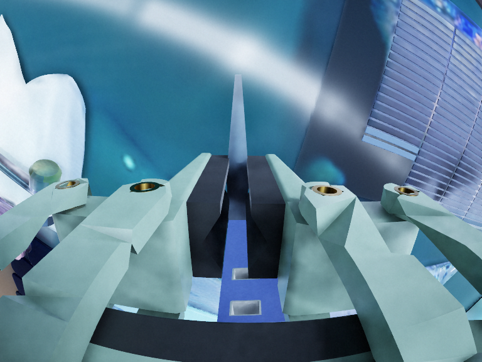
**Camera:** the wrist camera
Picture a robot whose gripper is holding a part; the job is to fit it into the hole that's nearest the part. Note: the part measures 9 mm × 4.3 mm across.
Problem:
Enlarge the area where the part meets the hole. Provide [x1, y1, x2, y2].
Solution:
[170, 120, 340, 290]
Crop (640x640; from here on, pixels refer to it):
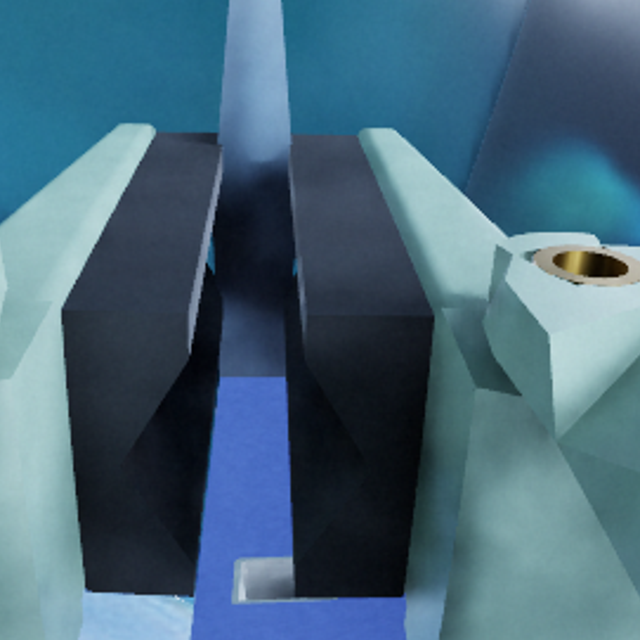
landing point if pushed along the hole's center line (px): [272, 543]
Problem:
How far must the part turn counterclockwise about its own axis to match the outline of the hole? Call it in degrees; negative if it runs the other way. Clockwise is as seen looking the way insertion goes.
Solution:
-2.2
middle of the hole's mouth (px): [285, 578]
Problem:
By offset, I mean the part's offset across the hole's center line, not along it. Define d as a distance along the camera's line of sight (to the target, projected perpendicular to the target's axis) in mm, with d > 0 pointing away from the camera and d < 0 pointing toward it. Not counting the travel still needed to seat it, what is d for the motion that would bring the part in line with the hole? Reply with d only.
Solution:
-7.0
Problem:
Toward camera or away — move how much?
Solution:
7.0 mm toward the camera.
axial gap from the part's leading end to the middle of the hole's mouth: 29.8 mm
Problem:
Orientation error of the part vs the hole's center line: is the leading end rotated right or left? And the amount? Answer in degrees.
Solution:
left, 4.9°
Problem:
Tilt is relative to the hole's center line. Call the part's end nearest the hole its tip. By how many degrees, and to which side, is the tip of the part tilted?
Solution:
4.9° to the left
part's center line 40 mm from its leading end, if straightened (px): [220, 40]
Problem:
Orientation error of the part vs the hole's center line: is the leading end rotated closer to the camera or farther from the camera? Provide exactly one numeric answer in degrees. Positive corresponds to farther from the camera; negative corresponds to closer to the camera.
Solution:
3.0
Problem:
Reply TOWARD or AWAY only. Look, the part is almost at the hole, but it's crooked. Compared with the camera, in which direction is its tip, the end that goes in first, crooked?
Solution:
AWAY
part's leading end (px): [253, 368]
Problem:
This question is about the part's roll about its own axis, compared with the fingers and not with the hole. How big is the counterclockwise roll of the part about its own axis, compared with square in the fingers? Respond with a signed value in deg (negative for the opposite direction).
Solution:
1.1
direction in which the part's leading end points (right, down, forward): [-0.01, 0.88, 0.47]
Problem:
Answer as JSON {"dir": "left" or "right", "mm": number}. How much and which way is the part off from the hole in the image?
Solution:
{"dir": "left", "mm": 1.2}
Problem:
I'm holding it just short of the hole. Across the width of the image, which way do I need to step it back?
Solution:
To the right.
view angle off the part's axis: 53.2°
